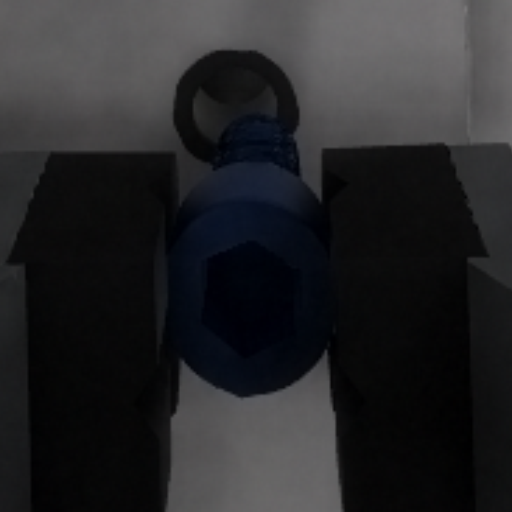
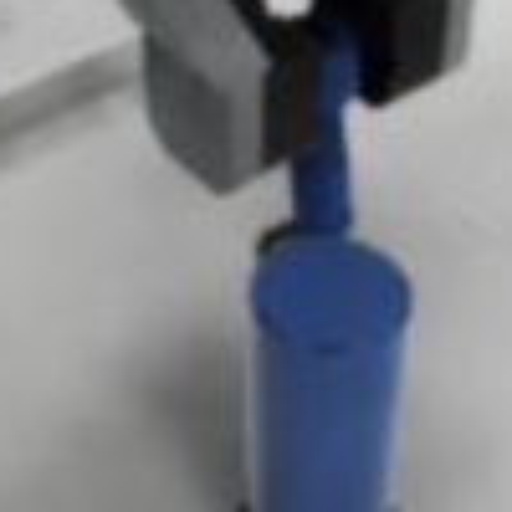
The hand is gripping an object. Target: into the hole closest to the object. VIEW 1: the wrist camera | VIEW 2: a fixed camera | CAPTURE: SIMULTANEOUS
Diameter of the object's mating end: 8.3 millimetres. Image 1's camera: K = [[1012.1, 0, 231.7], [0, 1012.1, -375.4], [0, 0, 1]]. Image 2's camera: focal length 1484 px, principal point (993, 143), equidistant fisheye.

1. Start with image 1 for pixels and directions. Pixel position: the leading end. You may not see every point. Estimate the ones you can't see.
(256, 155)
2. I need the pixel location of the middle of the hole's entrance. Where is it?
(235, 110)
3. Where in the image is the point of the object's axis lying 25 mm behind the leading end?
(250, 271)
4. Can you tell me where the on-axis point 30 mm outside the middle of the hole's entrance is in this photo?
(243, 311)
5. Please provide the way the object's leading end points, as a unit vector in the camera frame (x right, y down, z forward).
[0.04, 0.17, 0.98]
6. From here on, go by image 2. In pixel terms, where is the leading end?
(324, 223)
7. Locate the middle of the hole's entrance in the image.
(303, 251)
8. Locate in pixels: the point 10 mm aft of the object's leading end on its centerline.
(316, 162)
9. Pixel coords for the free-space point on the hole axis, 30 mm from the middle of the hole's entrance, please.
(316, 74)
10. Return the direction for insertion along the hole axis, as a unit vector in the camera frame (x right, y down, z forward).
[-0.34, 0.77, 0.54]
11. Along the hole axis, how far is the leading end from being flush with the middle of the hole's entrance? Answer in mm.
5.4 mm
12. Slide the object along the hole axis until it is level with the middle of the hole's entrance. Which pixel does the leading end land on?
(322, 252)
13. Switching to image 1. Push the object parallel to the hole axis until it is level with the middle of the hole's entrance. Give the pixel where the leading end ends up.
(254, 127)
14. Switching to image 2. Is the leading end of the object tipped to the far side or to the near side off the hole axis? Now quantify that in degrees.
near side, 6°
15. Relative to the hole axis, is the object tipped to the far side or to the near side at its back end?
far side
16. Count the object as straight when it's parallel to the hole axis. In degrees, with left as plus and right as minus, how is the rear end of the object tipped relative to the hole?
+10°
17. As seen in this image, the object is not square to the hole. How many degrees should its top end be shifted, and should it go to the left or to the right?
10 degrees, to the right
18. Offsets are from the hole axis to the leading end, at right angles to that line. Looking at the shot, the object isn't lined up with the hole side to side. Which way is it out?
Right
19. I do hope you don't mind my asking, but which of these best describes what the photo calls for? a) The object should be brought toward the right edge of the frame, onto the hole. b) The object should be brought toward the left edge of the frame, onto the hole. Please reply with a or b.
b
